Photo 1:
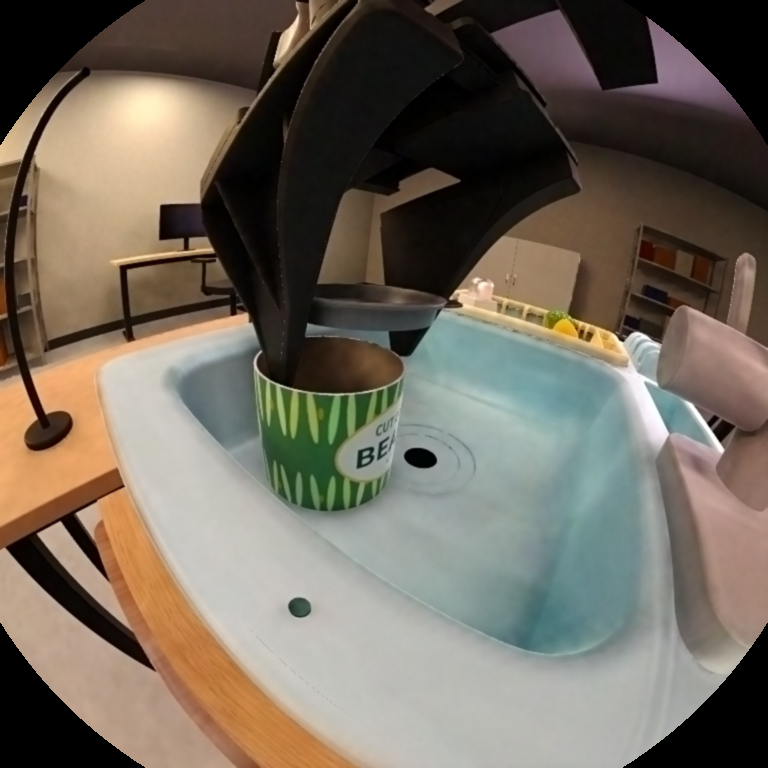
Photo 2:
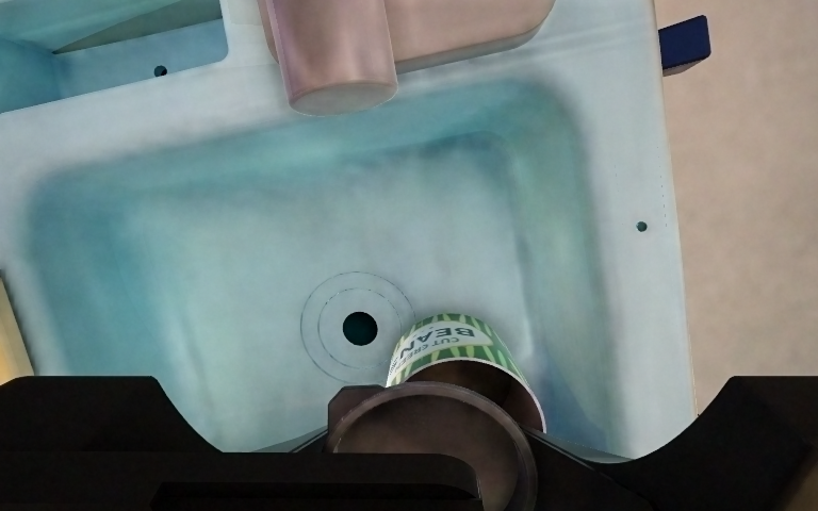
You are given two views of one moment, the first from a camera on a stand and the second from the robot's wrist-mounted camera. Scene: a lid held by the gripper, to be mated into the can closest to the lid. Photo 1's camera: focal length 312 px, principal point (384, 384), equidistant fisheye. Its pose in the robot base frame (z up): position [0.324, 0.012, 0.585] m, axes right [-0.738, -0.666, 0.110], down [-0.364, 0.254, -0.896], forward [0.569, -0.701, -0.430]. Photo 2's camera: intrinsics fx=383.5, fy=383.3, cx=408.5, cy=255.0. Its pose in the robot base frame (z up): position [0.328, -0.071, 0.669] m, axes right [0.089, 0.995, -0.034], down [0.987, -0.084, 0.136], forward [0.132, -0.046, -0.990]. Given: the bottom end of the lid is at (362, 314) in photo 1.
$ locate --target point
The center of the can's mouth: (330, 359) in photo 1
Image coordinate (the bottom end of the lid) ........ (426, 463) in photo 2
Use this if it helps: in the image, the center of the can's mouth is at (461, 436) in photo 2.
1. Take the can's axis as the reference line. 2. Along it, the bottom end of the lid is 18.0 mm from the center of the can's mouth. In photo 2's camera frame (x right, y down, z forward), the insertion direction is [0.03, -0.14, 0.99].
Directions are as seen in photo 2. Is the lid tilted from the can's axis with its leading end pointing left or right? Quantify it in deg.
right, 1°
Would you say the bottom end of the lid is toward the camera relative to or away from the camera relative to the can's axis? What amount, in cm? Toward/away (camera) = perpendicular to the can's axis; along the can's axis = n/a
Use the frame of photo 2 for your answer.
toward, 0.4 cm
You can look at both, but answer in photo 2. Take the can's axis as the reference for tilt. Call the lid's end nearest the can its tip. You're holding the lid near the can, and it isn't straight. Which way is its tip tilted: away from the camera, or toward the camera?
toward
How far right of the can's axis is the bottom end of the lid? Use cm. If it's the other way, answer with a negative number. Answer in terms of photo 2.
-1.3
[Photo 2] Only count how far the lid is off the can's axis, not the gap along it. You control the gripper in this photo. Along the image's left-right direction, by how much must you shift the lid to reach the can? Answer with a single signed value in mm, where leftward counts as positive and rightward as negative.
-13 mm
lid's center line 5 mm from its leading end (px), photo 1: (363, 301)
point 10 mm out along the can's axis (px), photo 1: (331, 335)
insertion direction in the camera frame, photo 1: [-0.11, 0.90, 0.43]
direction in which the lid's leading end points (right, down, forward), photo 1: [-0.08, 0.92, 0.39]
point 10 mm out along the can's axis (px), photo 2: (464, 454)
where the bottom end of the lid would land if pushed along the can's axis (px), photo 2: (425, 430)
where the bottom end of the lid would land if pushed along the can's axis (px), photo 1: (359, 355)
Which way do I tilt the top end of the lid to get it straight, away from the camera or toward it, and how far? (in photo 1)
Toward the camera, 3 degrees
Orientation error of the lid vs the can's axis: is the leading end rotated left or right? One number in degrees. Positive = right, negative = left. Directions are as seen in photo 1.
1
